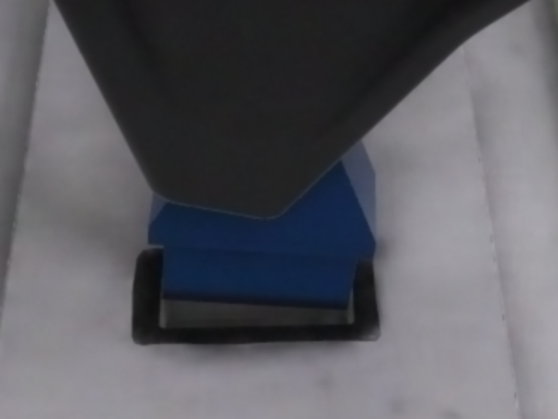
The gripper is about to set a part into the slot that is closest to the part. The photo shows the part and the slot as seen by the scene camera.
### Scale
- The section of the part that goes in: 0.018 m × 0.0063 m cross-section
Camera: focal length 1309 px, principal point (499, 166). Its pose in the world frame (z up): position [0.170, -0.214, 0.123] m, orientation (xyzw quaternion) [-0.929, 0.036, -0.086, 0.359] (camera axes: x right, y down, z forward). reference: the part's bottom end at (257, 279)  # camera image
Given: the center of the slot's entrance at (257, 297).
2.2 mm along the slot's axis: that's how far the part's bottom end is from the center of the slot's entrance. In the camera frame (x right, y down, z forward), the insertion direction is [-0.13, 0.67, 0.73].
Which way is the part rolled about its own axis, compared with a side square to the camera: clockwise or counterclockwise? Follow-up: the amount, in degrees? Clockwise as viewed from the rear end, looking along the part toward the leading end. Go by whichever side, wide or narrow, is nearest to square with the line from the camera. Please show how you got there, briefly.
Across its leading end, its midline runs from (165, 274) to (347, 285)
Square to the camera, that would run from (165, 271) to (347, 288)
So it's rolled about 2° counterclockwise
Answer: counterclockwise, 2°

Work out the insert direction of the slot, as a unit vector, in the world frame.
[0.00, 0.00, -1.00]

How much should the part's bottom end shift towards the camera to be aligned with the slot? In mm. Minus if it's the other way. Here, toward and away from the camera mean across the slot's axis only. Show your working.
Leading end at (257, 279), slot at (257, 297)
Gap along the axis ≈ 2.2 mm
Pushed straight in, it lands at (257, 293)
Its miss has a component of 4.1 px farther from the camera
Scale that way ≈ 7.97 px/mm
Offset = 4.1 / 7.97 = 0.5 mm
Answer: +0.5

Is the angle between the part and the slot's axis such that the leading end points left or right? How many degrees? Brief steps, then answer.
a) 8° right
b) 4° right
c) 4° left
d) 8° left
Leading end at (257, 279)
10 mm back along its center line: (264, 214)
If it were straight, that would be at (257, 215)
The difference has a component of 7.2 px right
At about 10.77 px/mm, that's 7.2 / 10.77 = 0.7 mm
Its rear end leans asin(0.7 / 10) = 4° that way, so its leading end points left
Answer: c

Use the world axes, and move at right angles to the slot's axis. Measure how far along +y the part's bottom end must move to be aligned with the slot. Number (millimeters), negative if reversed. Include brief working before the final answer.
Move right ≈ 0.0 mm, along [1.00, -0.01, 0.00]
Move farther from the camera ≈ -0.5 mm, along [0.01, 1.00, 0.00]
y: 0.0 × -0.01 + -0.5 × 1.0 = -0.5 mm
Answer: -0.5

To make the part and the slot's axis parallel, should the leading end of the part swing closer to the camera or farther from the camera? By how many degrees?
0°

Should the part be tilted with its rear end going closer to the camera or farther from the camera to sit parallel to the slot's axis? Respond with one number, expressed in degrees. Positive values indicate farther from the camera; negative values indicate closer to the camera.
0

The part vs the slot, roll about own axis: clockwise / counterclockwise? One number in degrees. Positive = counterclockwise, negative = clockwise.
-3

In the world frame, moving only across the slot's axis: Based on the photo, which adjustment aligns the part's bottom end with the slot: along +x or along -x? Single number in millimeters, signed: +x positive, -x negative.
0.0

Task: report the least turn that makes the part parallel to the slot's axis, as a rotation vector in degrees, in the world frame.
[0, -4, 0]
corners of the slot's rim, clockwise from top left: (162, 269), (352, 267), (355, 324), (158, 329)
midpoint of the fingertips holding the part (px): (200, 160)
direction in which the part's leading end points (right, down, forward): [-0.20, 0.67, 0.71]
